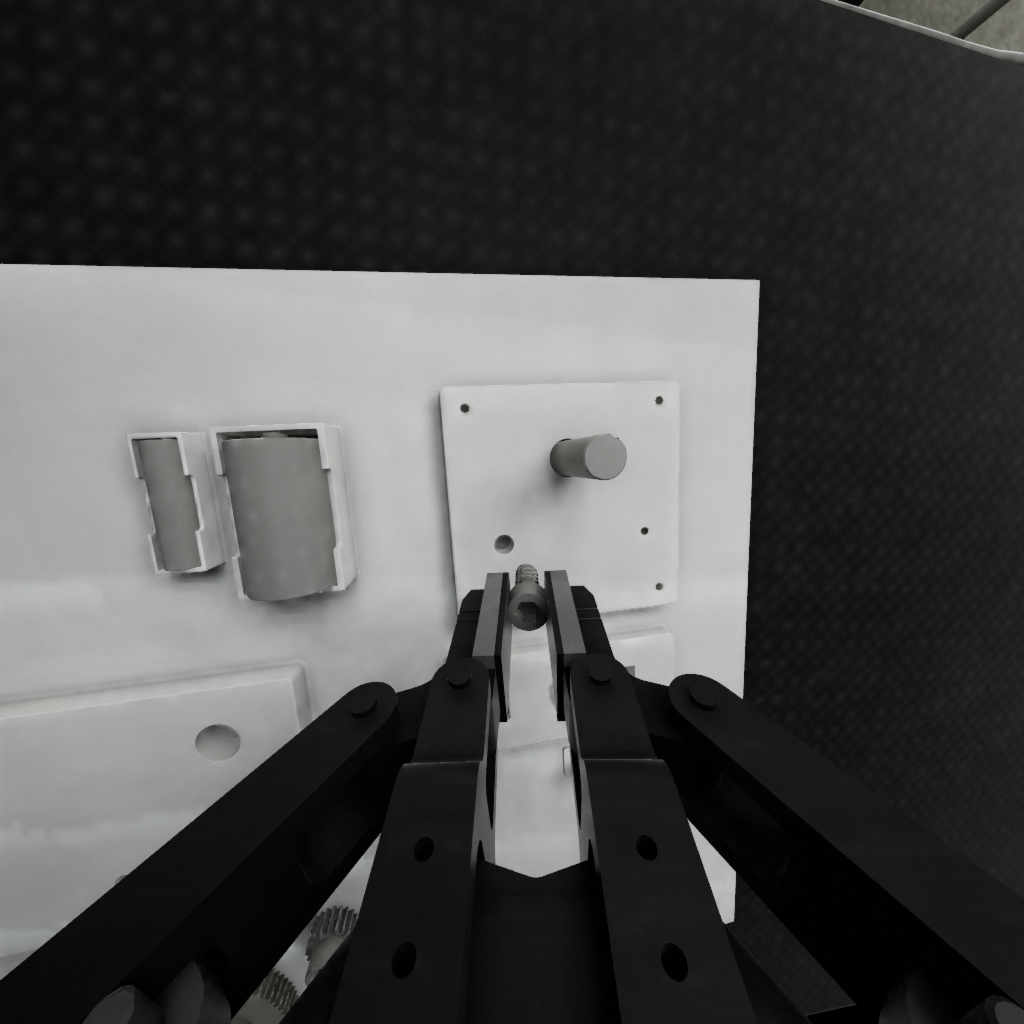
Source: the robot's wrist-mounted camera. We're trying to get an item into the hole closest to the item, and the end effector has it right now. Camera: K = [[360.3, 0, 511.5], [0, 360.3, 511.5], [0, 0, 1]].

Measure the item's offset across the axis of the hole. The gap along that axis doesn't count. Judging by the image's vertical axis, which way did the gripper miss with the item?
Down
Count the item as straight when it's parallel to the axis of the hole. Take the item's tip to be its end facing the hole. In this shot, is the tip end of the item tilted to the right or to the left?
It's tilted to the right.
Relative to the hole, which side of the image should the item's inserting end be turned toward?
Left
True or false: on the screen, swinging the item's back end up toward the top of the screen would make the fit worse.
False
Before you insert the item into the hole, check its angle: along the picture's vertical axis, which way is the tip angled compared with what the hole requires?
Up
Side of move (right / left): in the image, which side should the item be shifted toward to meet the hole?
Left
